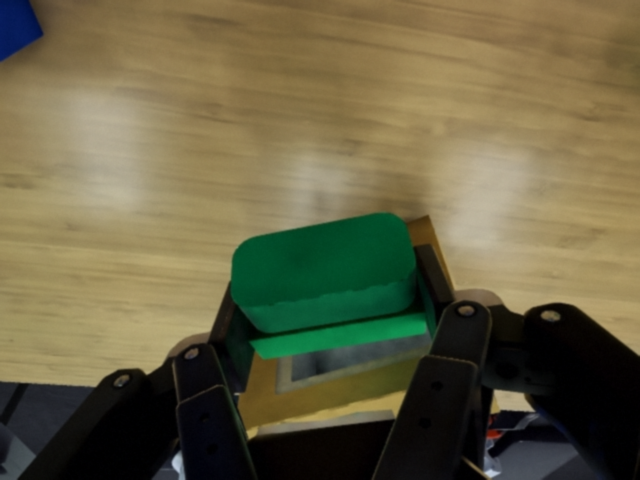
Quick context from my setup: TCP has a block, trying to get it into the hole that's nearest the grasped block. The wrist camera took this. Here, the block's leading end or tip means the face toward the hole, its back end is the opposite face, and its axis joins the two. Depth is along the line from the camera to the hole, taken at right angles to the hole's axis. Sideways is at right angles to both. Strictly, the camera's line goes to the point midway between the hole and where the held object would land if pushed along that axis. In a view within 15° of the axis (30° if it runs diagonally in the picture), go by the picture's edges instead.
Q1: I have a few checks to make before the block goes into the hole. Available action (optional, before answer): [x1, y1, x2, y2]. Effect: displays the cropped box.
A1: [230, 140, 520, 430]
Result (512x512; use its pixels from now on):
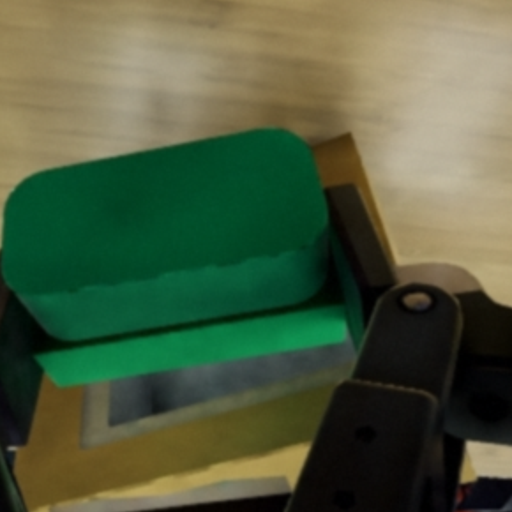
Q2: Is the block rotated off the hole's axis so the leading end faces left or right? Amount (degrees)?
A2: left, 8°
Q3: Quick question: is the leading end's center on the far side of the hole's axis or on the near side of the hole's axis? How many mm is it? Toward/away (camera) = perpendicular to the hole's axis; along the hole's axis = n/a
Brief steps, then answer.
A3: Leading end at (190, 299), hole at (223, 335)
Gap along the axis ≈ 19.1 mm
Pushed straight in, it lands at (223, 342)
Its miss has a component of 4.9 px to the near side
Scale that way ≈ 3.25 px/mm
Offset = 4.9 / 3.25 = 1.5 mm
Final answer: near side, 1.5 mm
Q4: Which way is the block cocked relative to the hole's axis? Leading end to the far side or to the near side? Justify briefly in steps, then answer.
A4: Leading end at (190, 299)
30 mm back along its center line: (166, 233)
If it were straight, that would be at (127, 218)
The difference has a component of 29.3 px to the near side
At about 3.25 px/mm, that's 29.3 / 3.25 = 9.0 mm
Its back end leans asin(9.0 / 30) = 17° that way, so its leading end points to the far side
Final answer: far side
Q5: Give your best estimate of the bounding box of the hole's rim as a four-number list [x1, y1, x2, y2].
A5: [107, 245, 366, 428]
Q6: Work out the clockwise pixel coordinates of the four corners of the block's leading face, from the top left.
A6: (56, 263), (314, 217), (346, 341), (57, 388)
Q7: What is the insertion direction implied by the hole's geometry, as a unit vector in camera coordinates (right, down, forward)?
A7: [0.45, 0.65, 0.61]
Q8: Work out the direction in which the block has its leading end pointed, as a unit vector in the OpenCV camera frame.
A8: [0.19, 0.57, 0.80]
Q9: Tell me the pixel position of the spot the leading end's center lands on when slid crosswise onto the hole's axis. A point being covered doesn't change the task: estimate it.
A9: (191, 292)
